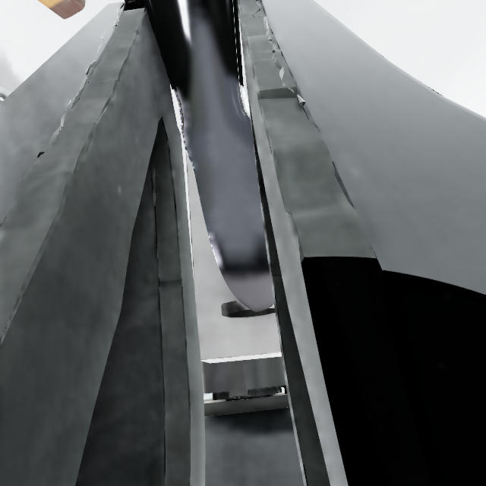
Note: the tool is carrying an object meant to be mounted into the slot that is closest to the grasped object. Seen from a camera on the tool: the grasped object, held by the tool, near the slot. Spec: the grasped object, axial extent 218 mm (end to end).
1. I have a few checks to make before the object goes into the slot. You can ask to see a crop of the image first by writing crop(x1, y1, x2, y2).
crop(190, 220, 310, 340)
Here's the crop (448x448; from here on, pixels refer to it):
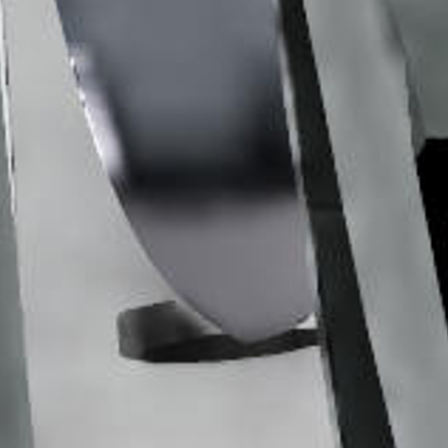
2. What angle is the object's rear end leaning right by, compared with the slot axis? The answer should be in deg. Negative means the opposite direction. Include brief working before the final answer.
Leading end at (258, 337)
50 mm back along its center line: (229, 141)
If it were straight, that would be at (239, 236)
The difference has a component of 9.1 px left
At about 14.9 px/mm, that's 9.1 / 14.9 = 0.6 mm
Its rear end leans asin(0.6 / 50) = 1° that way, so its leading end points right
Final answer: -1
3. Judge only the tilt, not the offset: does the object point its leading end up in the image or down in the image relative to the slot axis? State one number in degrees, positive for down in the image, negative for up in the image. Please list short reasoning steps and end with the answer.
Leading end at (258, 337)
50 mm back along its center line: (229, 141)
If it were straight, that would be at (239, 236)
The difference has a component of 97.3 px up in the image
At about 14.6 px/mm, that's 97.3 / 14.6 = 6.7 mm
Its rear end leans asin(6.7 / 50) = 8° that way, so its leading end points down in the image
Final answer: 8
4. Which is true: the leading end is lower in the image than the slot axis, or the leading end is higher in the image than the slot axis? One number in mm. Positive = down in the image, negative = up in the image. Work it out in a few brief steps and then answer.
Leading end at (258, 337), slot at (231, 325)
Gap along the axis ≈ 0.2 mm
Pushed straight in, it lands at (258, 337)
Its miss has a component of 12.7 px down in the image
Scale that way ≈ 10.76 px/mm
Offset = 12.7 / 10.76 = 1.2 mm
Final answer: 1.2
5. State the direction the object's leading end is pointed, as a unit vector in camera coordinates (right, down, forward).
[0.07, 0.39, 0.92]
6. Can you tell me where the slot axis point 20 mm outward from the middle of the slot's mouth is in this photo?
(221, 291)
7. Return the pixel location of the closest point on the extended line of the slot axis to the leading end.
(231, 324)
